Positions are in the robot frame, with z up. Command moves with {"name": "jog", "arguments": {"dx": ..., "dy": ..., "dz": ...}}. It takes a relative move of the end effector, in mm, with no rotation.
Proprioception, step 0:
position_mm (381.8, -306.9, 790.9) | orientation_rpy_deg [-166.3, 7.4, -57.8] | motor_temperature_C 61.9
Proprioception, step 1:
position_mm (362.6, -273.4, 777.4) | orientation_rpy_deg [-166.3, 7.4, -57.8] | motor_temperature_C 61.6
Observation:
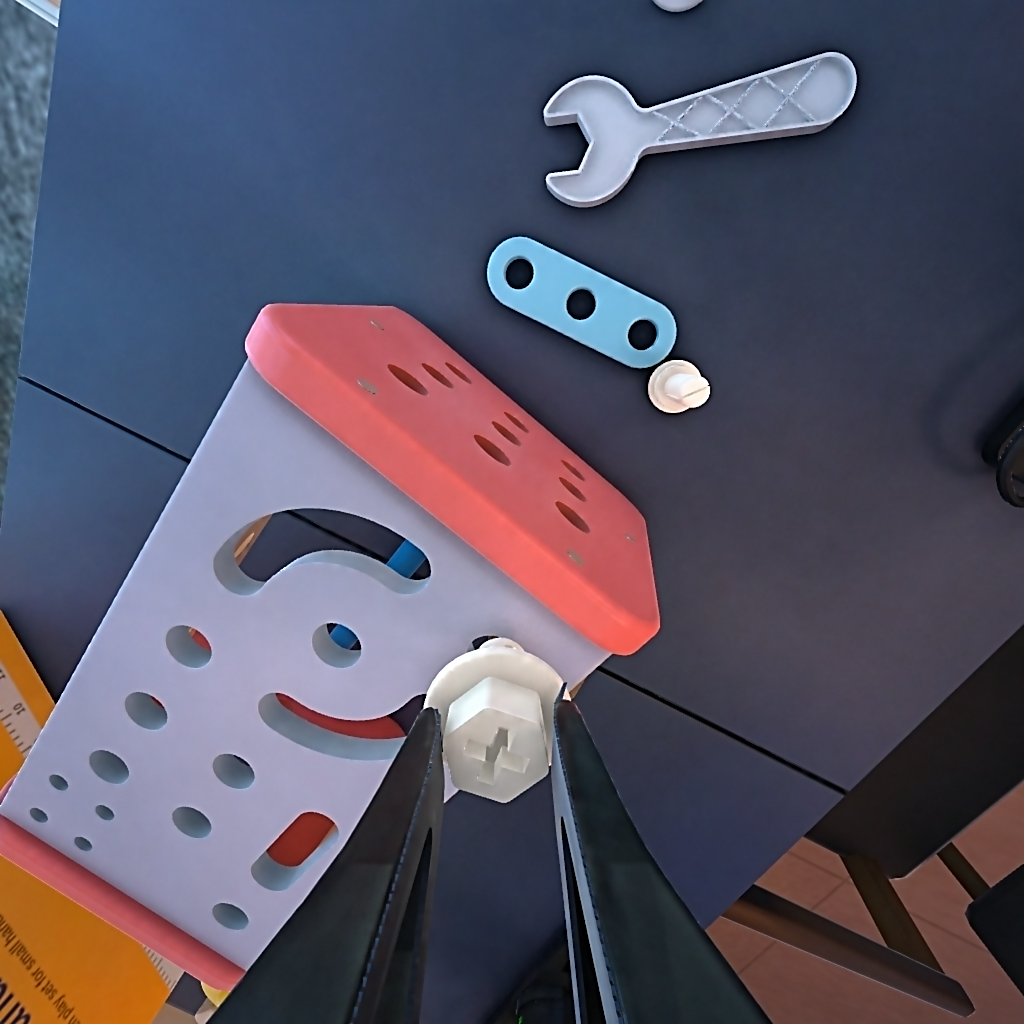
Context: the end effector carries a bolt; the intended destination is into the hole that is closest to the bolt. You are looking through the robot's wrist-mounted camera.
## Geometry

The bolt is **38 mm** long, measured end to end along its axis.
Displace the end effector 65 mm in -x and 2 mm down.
{"name": "jog", "arguments": {"dx": -65.0, "dy": 0.0, "dz": -2.0}}
